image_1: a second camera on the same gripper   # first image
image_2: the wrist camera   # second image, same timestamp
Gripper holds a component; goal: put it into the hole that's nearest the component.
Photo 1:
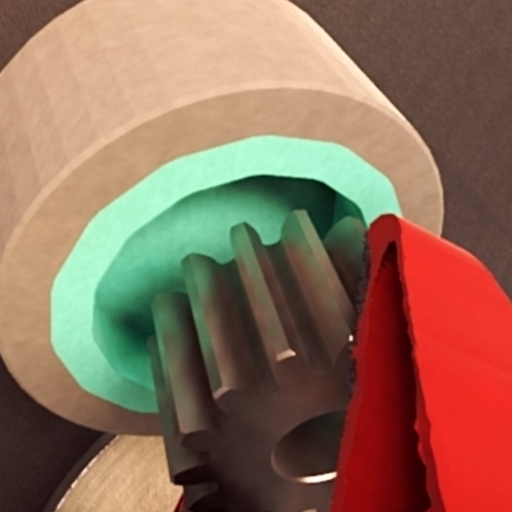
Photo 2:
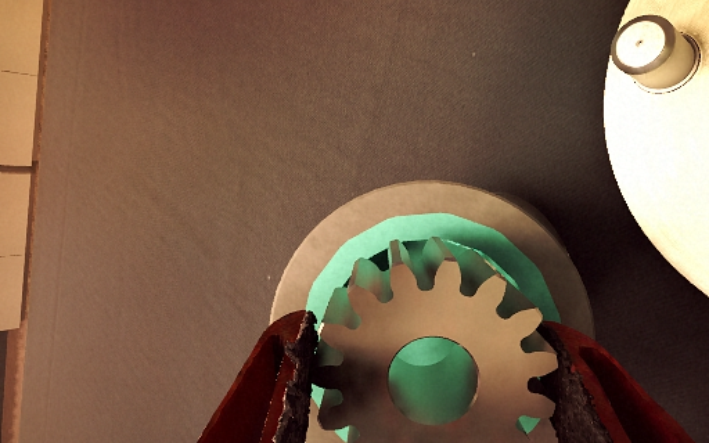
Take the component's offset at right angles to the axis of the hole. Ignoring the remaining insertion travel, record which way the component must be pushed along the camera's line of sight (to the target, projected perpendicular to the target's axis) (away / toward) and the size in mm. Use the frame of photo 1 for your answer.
Toward, 1 mm
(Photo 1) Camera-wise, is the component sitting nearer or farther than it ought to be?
farther
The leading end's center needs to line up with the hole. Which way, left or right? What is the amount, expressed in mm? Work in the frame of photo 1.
Left, 4 mm
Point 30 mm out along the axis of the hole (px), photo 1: [312, 448]
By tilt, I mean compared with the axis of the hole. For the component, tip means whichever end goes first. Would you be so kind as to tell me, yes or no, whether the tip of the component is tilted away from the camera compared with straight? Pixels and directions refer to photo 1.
Yes
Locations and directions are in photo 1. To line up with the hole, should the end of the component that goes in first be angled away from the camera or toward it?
toward
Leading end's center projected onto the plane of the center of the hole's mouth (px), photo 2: [419, 326]
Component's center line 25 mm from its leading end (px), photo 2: [432, 380]
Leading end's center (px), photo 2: [421, 331]
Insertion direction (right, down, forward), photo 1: [-0.36, -0.71, 0.61]
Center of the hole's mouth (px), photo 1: [240, 299]
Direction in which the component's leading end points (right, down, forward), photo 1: [-0.25, -0.69, 0.68]
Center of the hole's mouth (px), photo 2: [429, 343]
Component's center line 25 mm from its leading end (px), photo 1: [327, 446]
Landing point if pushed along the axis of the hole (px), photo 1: [266, 291]
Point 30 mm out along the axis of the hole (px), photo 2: [445, 381]
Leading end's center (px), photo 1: [280, 319]
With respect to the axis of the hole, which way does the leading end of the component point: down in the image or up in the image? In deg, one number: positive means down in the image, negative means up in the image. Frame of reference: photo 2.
-8
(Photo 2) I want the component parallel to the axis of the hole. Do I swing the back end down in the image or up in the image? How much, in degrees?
Up, 8°
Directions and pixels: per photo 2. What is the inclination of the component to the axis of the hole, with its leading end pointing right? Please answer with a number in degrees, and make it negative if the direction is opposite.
0
